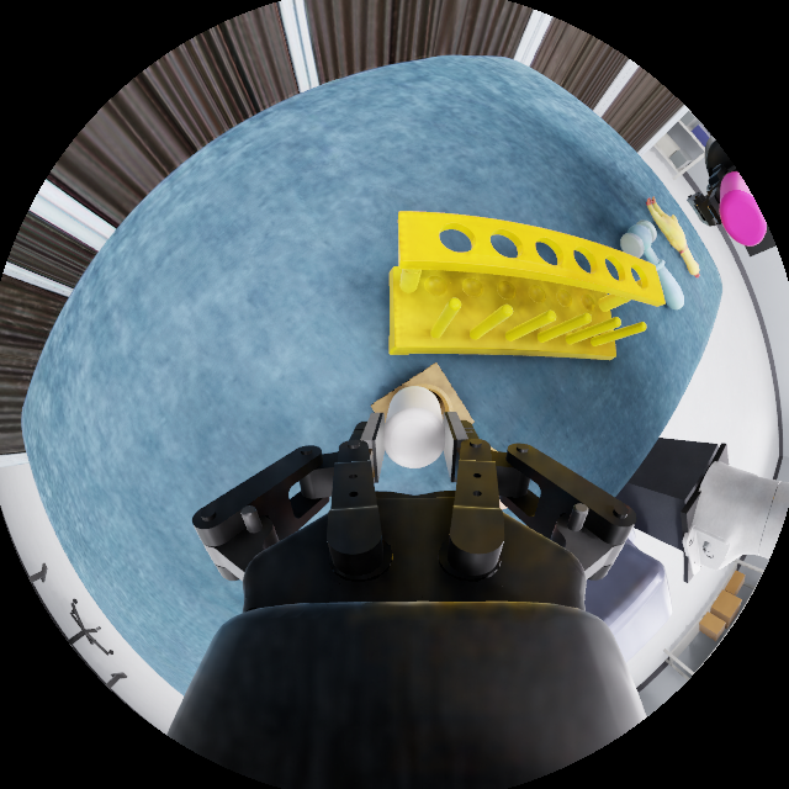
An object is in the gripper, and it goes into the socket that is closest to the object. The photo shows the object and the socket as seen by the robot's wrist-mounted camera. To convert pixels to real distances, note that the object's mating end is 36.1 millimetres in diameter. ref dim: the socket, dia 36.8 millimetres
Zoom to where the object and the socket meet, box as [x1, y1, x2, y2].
[350, 350, 480, 480]
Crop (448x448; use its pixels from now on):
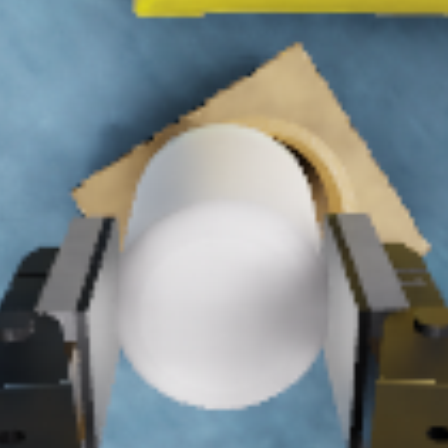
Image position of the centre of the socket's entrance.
(257, 219)
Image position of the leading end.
(222, 212)
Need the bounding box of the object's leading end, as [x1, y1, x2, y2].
[134, 124, 311, 296]
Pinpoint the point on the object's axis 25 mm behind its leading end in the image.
(224, 246)
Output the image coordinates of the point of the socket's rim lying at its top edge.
(257, 130)
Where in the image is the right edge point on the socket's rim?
(344, 218)
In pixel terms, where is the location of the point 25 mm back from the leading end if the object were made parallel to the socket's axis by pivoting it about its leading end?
(236, 215)
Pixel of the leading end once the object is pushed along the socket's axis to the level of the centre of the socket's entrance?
(221, 211)
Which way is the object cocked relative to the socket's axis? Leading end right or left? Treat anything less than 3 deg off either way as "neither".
Right
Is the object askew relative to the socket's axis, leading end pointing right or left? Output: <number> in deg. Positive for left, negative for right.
-5
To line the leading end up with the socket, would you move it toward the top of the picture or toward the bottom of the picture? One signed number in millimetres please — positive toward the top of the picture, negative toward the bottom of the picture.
-1.7
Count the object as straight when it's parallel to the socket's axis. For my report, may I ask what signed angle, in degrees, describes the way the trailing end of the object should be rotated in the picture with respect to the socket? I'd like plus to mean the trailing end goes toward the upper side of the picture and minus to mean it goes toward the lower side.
+13°
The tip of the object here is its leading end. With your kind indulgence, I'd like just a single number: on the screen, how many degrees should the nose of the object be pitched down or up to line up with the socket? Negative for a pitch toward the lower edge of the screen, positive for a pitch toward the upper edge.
-13°
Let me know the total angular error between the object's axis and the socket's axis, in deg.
14
